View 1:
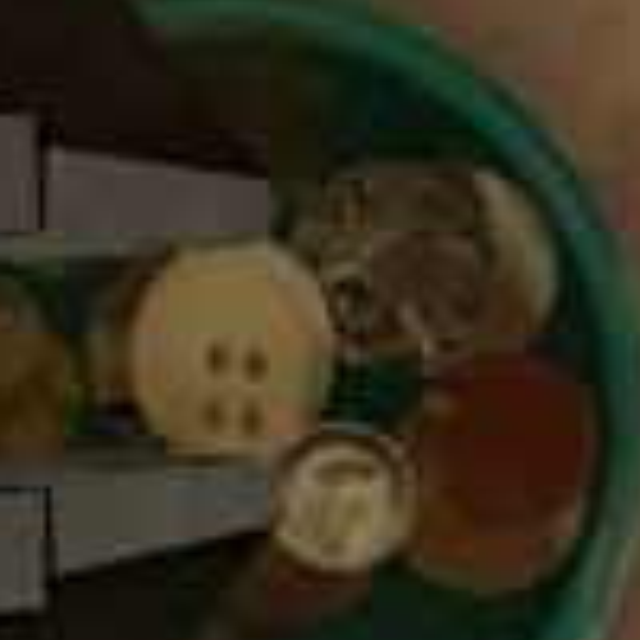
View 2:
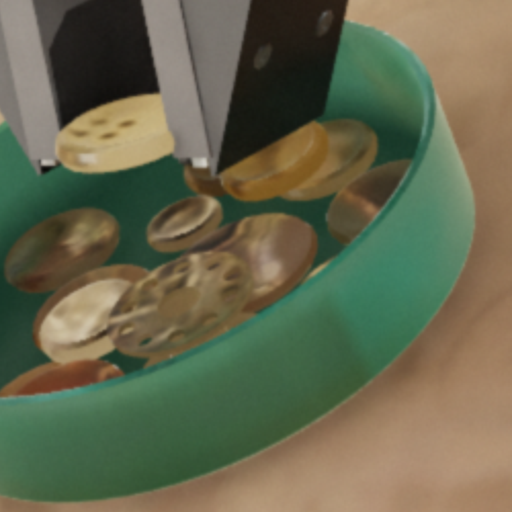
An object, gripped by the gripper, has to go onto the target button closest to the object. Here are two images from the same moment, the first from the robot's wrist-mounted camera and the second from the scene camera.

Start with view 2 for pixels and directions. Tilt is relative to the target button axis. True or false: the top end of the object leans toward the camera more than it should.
False
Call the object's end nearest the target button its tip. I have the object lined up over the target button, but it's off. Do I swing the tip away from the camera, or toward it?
Away from the camera.
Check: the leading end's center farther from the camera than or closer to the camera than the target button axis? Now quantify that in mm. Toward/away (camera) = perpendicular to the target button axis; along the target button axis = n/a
6.8 mm closer
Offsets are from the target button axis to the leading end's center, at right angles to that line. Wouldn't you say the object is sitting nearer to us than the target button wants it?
Yes
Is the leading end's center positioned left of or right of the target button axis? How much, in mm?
6.0 mm left
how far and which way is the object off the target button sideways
6.0 mm left
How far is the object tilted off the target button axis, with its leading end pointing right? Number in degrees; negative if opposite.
-9
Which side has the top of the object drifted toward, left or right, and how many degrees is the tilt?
Right, 9°
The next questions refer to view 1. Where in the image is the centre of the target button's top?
(190, 354)
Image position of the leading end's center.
(238, 354)
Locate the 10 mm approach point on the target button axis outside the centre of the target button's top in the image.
(173, 356)
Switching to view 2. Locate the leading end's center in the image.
(131, 147)
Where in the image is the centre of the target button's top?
(237, 261)
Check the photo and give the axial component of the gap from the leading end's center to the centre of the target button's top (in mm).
27.0
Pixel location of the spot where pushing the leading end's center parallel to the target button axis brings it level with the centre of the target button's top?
(208, 303)
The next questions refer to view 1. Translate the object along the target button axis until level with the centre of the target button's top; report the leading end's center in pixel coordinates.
(275, 349)
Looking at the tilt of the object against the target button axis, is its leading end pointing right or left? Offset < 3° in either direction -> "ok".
right
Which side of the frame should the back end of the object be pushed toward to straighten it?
Right
